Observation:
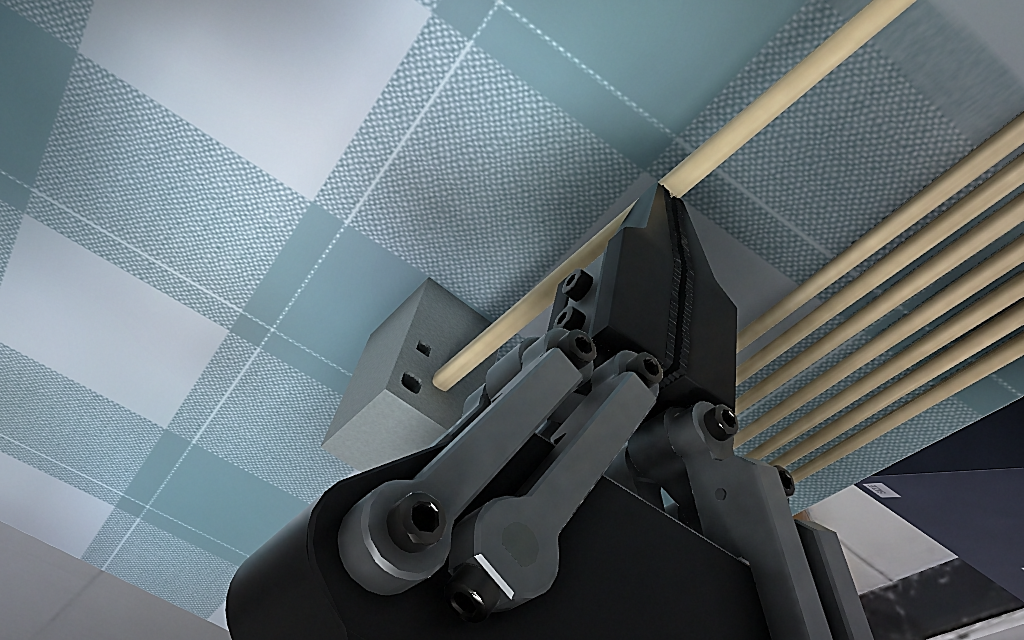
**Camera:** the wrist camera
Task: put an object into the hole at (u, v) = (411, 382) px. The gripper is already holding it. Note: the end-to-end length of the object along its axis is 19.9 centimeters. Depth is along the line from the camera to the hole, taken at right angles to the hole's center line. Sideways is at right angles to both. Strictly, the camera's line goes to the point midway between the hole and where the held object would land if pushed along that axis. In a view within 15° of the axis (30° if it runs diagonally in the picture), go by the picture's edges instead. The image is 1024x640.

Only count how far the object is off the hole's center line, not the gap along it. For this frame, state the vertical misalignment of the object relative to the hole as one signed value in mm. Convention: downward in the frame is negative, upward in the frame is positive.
-5.5 mm
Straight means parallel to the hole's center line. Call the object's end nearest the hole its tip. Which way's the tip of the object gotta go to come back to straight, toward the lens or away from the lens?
Toward
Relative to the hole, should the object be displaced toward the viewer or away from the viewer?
Toward the viewer
